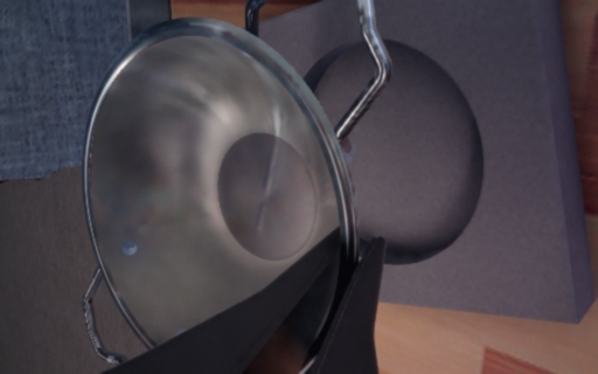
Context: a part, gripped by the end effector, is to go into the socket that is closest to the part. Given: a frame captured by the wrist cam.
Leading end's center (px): (265, 196)
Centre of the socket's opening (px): (373, 156)
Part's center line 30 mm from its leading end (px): (189, 217)
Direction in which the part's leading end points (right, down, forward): [0.60, -0.17, 0.78]
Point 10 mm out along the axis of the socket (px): (356, 162)
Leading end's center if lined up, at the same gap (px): (281, 190)
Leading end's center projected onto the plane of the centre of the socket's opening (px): (357, 162)
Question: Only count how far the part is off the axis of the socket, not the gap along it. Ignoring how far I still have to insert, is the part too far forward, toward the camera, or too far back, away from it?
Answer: It's too far back.
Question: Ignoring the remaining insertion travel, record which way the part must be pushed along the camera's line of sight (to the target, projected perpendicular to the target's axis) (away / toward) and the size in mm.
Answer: Toward, 7.3 mm
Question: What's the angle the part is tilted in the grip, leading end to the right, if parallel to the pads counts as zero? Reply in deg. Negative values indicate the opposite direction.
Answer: 19
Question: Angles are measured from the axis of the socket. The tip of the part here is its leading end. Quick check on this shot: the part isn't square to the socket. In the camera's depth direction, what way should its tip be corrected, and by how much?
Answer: Toward the camera, 5°
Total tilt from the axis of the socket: 6°
